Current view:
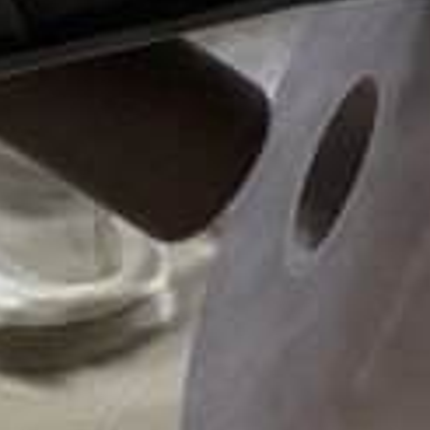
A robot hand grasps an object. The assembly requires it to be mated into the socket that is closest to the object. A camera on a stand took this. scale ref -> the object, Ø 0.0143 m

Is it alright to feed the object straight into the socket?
Not yet. Swing the object's tail end 11° down in the image and 6° away from the camera, pivoting on its leading end. Shift the object 4 mm up in the image and 2 mm away from the camera. Then slide it straight in.

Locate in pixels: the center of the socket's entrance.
(334, 167)

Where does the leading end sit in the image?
(225, 173)

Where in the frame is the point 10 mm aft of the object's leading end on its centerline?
(115, 103)

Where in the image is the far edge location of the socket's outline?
(311, 159)

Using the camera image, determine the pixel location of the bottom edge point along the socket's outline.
(298, 258)

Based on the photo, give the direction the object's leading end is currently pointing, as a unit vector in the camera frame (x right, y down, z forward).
[0.72, 0.51, 0.48]

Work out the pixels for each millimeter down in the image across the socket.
12.7

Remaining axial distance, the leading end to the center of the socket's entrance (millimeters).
8 mm

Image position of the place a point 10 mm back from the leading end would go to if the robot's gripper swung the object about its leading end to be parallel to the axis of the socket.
(100, 125)

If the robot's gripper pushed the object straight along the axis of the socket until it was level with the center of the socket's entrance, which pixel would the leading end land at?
(324, 211)
